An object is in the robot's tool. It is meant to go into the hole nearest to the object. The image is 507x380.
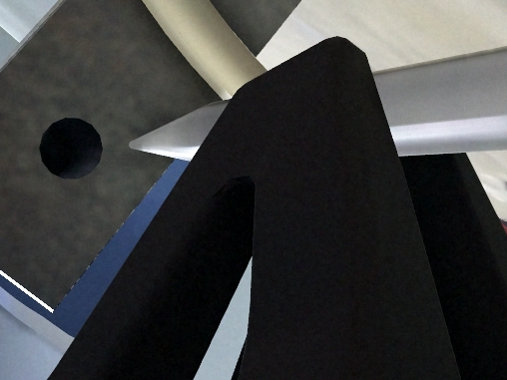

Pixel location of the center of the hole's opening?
(71, 148)
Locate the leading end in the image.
(132, 144)
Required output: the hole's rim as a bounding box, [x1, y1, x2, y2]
[39, 117, 102, 179]
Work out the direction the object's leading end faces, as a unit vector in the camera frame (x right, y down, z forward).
[-0.63, 0.09, 0.77]
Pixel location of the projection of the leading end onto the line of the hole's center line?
(91, 146)
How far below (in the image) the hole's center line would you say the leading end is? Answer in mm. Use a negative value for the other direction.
-0.3
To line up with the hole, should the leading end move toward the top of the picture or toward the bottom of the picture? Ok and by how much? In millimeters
0.3 mm down
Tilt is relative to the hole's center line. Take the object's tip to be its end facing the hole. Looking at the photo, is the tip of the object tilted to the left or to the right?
To the left.
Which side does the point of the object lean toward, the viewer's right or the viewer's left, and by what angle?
The viewer's left, 14°
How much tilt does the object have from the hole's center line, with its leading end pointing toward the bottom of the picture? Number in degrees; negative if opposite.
2
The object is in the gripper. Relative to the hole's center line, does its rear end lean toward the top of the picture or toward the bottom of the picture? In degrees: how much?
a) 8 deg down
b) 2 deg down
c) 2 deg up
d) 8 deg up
c
